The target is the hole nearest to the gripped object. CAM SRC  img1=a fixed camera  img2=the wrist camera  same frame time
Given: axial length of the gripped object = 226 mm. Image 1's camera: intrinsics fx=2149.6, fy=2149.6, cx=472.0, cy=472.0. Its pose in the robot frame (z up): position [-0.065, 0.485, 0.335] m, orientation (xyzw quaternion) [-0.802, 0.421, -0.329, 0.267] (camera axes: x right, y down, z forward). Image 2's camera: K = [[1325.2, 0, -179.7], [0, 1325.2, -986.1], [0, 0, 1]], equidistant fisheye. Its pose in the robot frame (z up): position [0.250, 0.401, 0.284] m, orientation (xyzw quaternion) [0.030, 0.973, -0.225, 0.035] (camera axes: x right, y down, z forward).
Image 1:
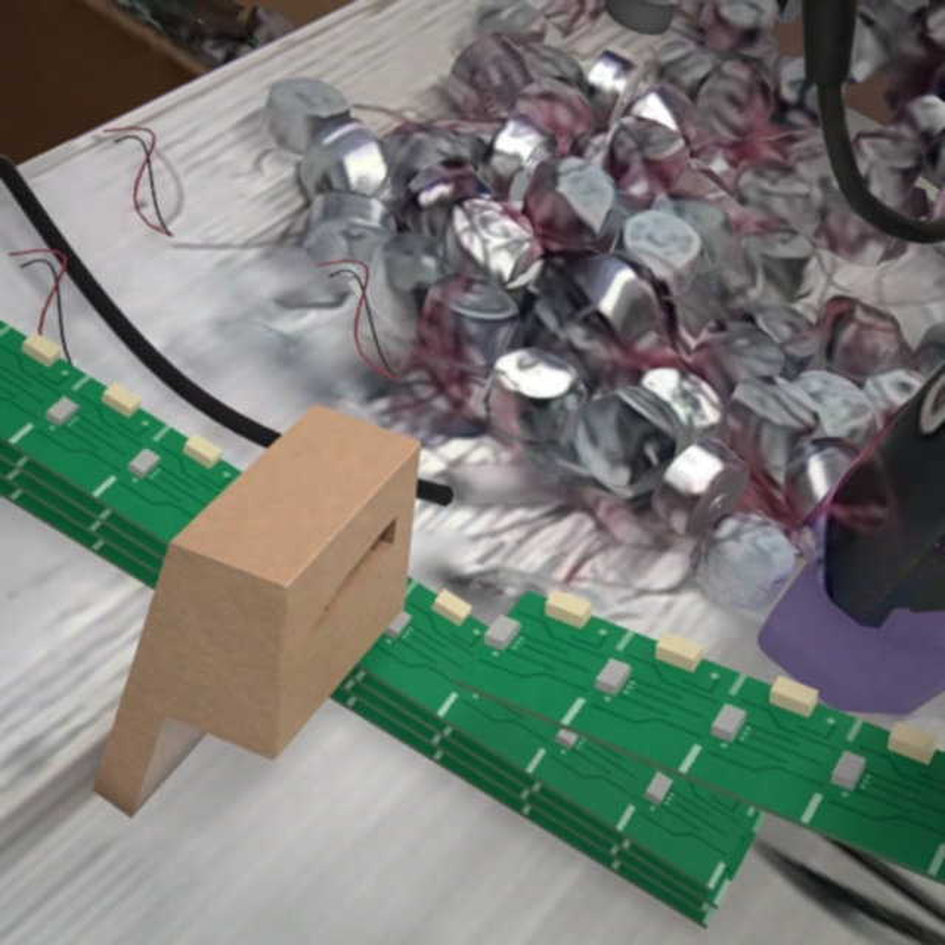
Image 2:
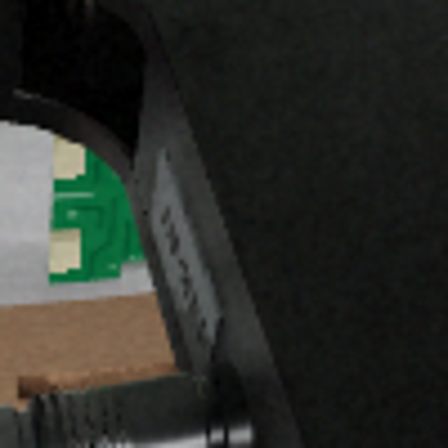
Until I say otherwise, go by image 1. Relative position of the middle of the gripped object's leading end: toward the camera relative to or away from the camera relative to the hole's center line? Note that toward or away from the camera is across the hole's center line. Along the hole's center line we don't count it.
Toward
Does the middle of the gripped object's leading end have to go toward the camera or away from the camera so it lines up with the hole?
Away
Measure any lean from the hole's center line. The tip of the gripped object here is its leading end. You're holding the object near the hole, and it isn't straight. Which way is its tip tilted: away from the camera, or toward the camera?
away
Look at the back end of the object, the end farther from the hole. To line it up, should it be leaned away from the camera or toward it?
Away
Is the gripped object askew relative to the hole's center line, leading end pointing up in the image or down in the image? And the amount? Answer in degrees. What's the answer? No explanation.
1° up
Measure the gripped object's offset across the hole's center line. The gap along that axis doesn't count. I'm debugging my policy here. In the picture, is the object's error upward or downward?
Downward
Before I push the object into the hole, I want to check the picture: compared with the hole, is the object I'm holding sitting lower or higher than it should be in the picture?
lower
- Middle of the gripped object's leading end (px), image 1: [491, 631]
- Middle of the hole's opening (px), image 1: [354, 575]
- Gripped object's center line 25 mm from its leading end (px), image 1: [614, 679]
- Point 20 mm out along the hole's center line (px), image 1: [448, 610]
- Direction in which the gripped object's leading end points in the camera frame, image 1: [-0.89, -0.32, 0.33]
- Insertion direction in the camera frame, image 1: [-0.90, -0.32, 0.30]
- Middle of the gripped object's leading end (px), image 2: [140, 278]
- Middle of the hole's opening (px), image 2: [112, 380]
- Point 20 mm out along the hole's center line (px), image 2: [115, 312]
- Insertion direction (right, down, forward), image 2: [0.06, 0.97, -0.21]
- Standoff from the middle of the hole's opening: 30.3 mm
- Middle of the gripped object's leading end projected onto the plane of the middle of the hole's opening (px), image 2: [134, 385]
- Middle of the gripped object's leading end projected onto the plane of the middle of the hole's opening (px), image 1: [346, 576]
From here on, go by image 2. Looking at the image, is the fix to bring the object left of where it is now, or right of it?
The fix is to bring it left.
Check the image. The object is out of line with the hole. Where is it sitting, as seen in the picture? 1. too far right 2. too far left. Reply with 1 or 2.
1
